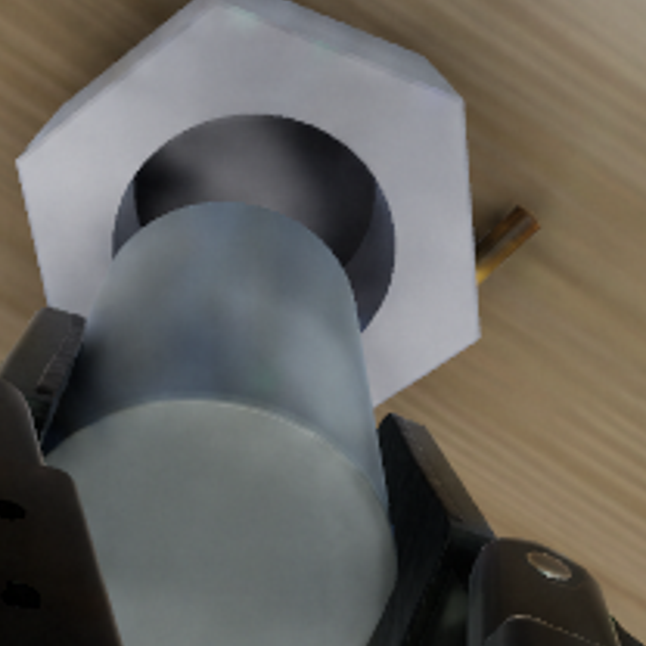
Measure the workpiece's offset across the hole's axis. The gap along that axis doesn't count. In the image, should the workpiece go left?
No

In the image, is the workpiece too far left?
Yes

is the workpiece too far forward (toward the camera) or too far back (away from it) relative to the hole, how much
too far back, 11 mm

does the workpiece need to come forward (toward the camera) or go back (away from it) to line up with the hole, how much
forward, 11 mm
